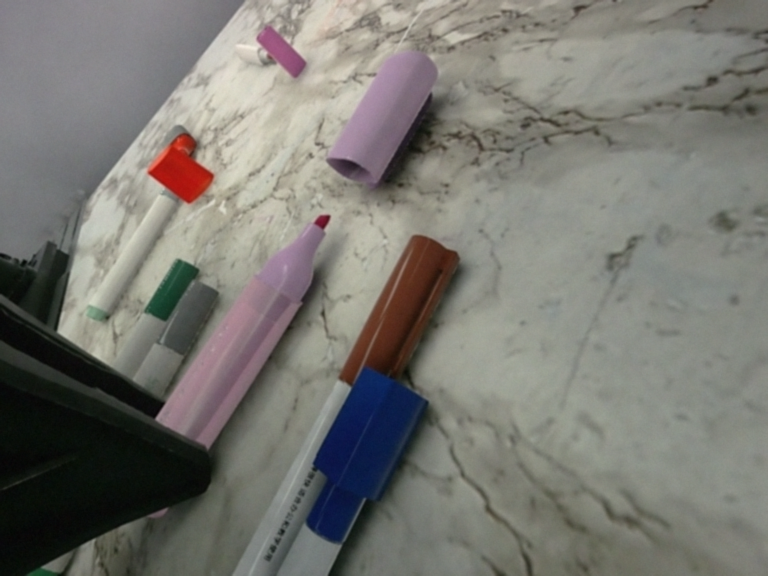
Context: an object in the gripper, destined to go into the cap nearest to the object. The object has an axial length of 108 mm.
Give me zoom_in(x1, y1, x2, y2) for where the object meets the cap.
zoom_in(250, 120, 440, 310)
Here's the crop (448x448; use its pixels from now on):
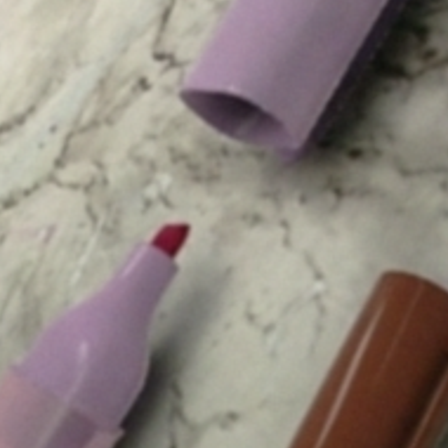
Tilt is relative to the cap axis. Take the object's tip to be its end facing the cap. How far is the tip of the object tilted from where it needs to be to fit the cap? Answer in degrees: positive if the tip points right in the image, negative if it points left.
+3°
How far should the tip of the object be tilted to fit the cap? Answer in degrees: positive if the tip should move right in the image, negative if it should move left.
-3°
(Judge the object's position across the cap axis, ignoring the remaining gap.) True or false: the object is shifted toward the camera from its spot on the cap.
False
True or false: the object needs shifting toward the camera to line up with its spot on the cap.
True
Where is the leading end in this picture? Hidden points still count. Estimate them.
(182, 222)
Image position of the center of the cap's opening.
(238, 119)
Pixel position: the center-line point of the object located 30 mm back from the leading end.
(68, 395)
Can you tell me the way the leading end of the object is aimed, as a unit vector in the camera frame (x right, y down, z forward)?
[0.53, -0.84, 0.14]
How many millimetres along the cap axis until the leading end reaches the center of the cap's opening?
16 mm
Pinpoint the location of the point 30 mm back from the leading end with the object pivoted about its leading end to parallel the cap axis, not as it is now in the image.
(77, 400)
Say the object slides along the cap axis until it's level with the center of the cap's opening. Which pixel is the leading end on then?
(237, 129)
